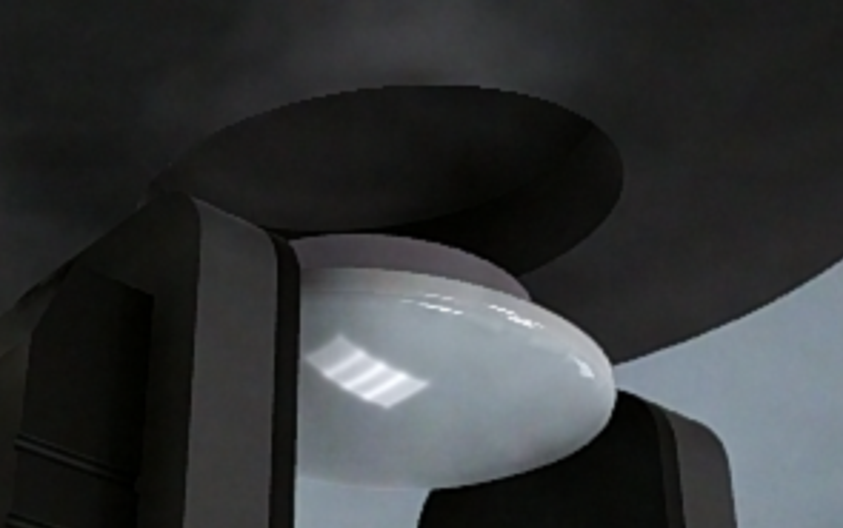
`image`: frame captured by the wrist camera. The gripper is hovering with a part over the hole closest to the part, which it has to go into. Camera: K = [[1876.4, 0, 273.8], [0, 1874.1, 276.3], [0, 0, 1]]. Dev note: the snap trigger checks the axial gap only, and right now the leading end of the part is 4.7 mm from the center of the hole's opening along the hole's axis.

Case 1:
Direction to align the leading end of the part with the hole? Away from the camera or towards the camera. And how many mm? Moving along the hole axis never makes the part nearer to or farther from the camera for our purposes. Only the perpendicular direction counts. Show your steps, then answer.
Leading end at [378, 304], hole at [379, 212]
Gap along the axis ≈ 4.7 mm
Pushed straight in, it lands at [370, 237]
Its miss has a component of 24.5 px away from the camera
Scale that way ≈ 7.02 px/mm
Offset = 24.5 / 7.02 = 3.5 mm
So: 3.5 mm towards

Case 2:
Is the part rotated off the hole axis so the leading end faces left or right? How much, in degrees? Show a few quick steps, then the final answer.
Leading end at [378, 304]
10 mm back along its center line: [366, 453]
If it were straight, that would be at [396, 454]
The difference has a component of 29.8 px left
At about 16.54 px/mm, that's 29.8 / 16.54 = 1.8 mm
Its tail end leans asin(1.8 / 10) = 10° that way, so its leading end points right
So: 10° right

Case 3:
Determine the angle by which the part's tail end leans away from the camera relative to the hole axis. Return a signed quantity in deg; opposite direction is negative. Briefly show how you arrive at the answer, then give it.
If it were straight, the part would be seen about 66° from end-on
It's seen about 65° from end-on
Its tail end leans 66 - 65 = 1° towards the camera, so its leading end points away from the camera
So: -1

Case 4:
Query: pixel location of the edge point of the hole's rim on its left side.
[137, 241]

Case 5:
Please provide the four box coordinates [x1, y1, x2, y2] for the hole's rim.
[134, 85, 624, 312]

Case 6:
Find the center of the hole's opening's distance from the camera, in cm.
11.7 cm

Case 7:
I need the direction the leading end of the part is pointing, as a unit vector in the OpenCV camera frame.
[0.10, -0.90, 0.43]

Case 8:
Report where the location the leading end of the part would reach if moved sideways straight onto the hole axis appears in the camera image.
[387, 280]
